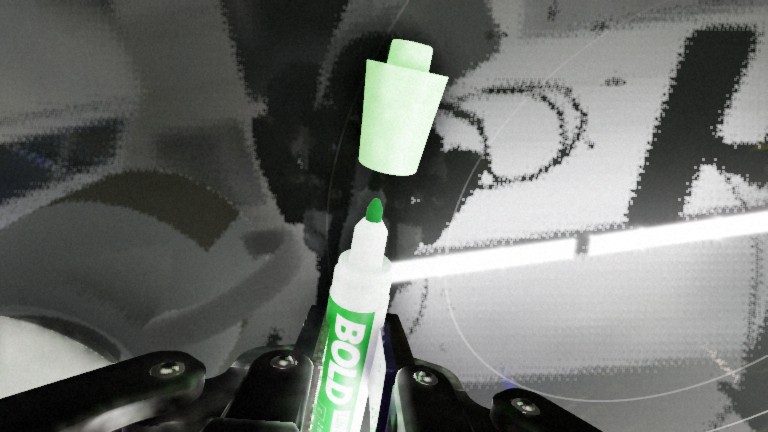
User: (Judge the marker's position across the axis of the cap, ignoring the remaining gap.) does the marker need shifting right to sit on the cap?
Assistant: yes

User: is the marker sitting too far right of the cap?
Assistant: no

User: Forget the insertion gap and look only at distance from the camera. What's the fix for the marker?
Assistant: Move it away from the camera.

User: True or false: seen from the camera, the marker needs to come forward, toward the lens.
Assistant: False

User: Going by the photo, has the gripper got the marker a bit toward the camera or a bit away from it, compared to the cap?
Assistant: A bit toward the camera, 1.9 mm.

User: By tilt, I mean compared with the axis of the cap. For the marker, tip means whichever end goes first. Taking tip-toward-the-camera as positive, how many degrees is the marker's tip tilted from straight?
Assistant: -4 degrees

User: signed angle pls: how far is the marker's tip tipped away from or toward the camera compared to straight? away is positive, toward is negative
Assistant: +4°

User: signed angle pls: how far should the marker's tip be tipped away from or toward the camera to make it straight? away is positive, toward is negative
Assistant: -4°
